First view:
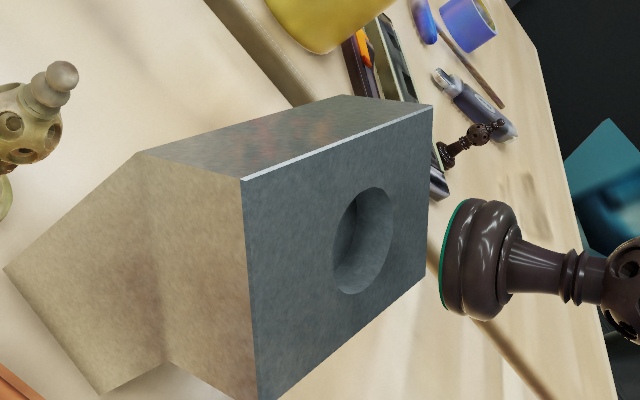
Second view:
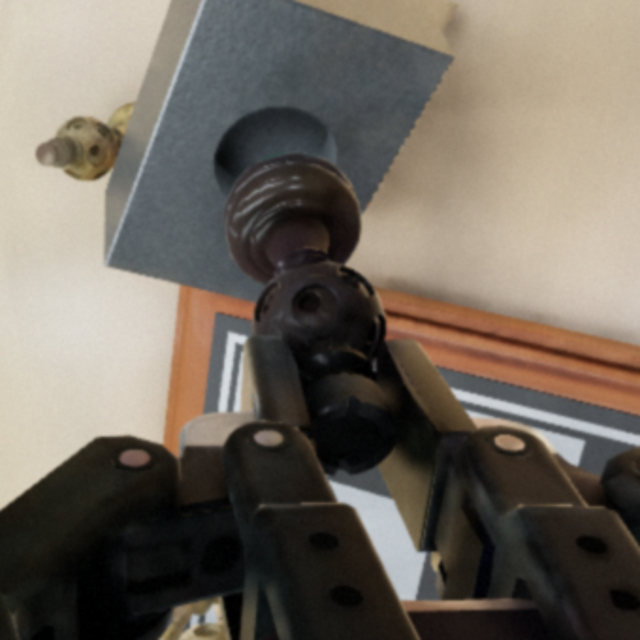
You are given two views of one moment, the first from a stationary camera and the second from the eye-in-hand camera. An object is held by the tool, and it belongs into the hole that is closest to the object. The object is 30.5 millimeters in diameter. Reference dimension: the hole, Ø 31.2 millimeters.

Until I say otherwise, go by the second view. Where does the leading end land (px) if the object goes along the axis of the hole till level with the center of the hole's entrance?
[274, 147]
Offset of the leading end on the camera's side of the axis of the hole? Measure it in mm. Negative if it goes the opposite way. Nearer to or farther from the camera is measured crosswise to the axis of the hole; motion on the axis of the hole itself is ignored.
4.4
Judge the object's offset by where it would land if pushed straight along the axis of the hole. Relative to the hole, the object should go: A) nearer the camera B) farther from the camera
B
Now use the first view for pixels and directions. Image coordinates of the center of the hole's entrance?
[364, 241]
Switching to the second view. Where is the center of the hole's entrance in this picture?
[275, 162]
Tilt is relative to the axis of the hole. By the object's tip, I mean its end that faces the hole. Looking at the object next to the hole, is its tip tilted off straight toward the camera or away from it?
Its tip is tilted off away from the camera.
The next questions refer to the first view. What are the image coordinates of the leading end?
[459, 254]
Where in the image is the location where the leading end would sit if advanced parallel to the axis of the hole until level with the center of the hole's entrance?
[372, 230]
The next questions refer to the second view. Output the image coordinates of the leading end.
[288, 210]
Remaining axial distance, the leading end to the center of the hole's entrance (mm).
26.7 mm
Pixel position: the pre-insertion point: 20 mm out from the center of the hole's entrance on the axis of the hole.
[285, 209]
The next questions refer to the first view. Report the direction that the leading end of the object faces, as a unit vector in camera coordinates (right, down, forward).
[-0.84, -0.13, 0.53]
